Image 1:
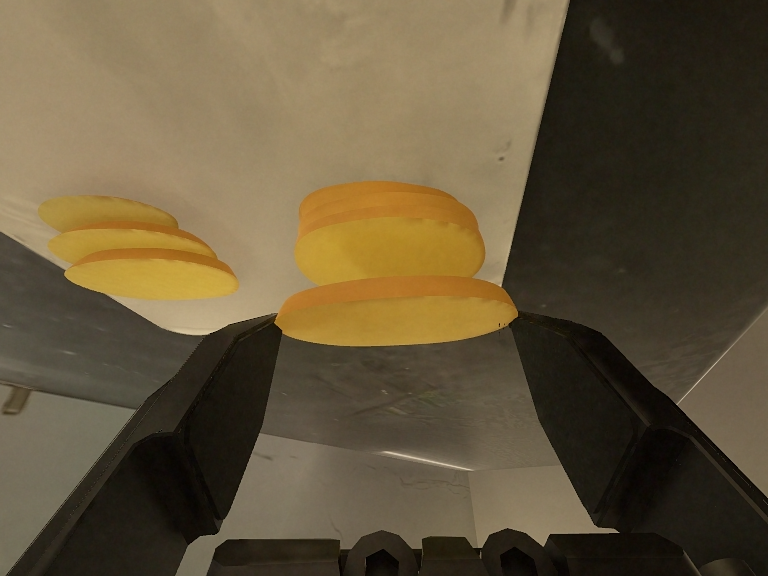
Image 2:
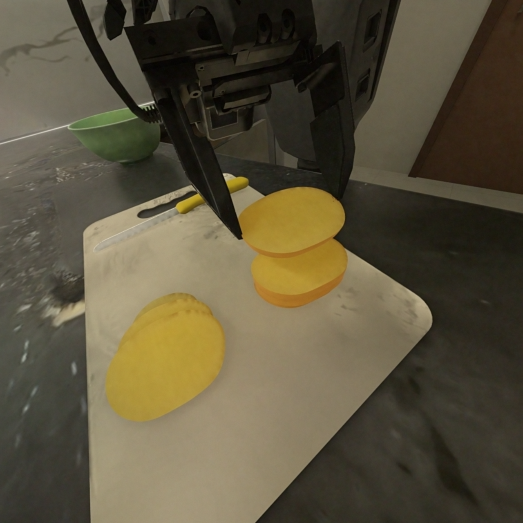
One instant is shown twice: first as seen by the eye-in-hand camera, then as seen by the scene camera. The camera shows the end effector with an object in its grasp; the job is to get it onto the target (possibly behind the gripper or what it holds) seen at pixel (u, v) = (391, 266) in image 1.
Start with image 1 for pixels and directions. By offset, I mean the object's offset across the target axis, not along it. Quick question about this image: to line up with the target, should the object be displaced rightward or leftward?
It should be displaced leftward.
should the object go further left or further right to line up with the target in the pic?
further left
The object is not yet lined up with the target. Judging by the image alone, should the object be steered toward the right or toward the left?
Toward the left
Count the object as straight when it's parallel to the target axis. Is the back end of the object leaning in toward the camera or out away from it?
away
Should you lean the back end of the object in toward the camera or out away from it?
toward
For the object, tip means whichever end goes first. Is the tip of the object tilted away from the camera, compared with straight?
No
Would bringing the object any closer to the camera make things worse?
Yes
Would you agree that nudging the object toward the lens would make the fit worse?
Yes
